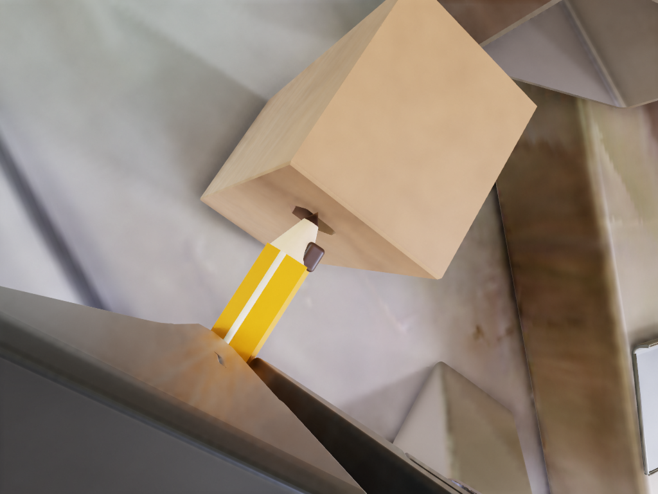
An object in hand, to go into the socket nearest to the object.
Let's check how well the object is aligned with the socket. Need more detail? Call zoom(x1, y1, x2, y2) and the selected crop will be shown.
zoom(190, 130, 460, 400)
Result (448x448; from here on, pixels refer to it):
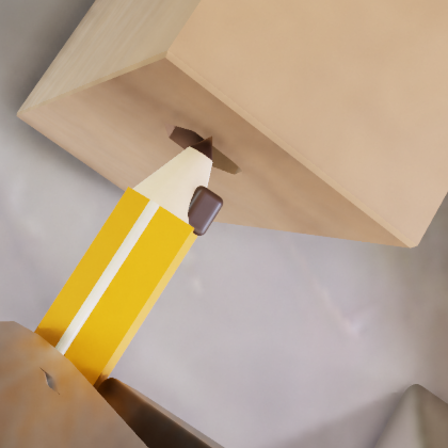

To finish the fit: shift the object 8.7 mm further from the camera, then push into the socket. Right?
Not yet. Tilt the object's back end 6.9° nearer to the camera, pivoting on its leading end. Then make that move, and push it straight in.
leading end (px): (212, 135)
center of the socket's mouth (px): (201, 149)
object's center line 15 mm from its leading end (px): (140, 247)
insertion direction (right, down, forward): [0.52, -0.83, 0.21]
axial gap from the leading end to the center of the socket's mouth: 0.0 mm
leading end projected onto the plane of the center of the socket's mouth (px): (212, 135)
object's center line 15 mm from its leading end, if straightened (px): (141, 247)
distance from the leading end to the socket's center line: 8.7 mm
